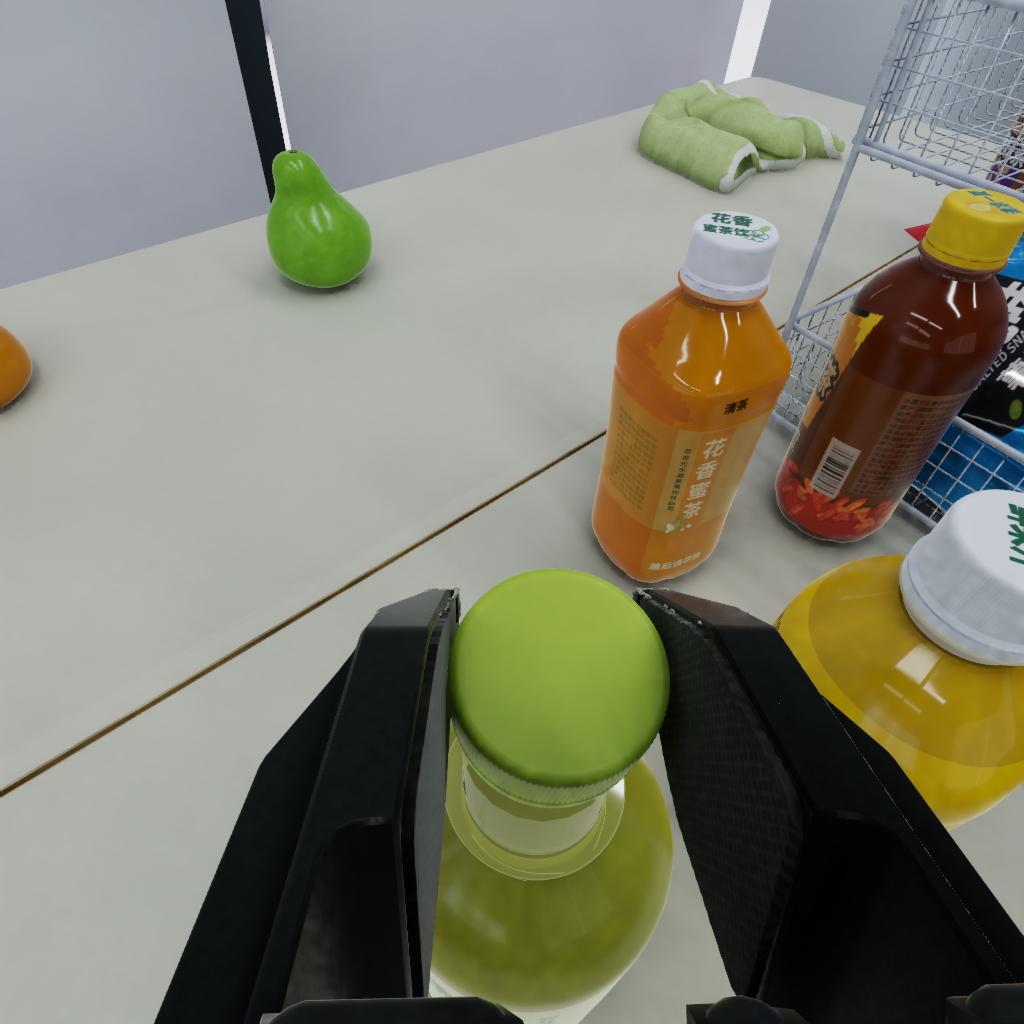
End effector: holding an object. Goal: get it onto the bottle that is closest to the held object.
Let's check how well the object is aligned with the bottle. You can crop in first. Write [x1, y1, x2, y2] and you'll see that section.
[360, 590, 700, 930]
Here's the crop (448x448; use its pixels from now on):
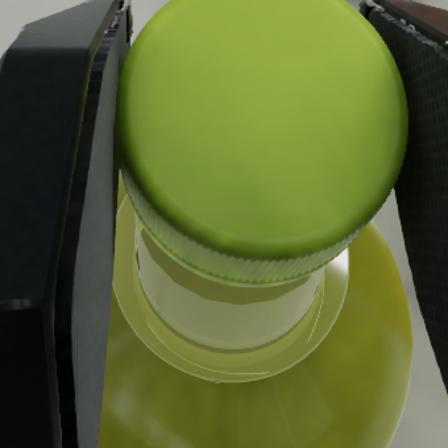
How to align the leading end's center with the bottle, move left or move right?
left
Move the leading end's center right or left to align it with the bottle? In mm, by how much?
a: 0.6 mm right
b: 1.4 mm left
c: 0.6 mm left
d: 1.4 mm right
c
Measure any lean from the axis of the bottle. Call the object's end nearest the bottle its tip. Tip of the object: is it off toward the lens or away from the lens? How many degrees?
Away from the lens, 11°
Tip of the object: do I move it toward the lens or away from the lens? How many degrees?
Toward the lens, 11°
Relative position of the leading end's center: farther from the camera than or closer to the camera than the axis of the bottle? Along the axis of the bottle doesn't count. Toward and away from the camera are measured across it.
farther
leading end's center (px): [249, 149]
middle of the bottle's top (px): [237, 196]
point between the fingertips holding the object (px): [246, 4]
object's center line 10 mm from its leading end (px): [256, 123]
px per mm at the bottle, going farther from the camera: 8.2
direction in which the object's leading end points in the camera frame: [-0.03, 0.51, 0.86]
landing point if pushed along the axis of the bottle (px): [246, 171]
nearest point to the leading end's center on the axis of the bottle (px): [240, 174]
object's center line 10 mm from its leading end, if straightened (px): [255, 105]
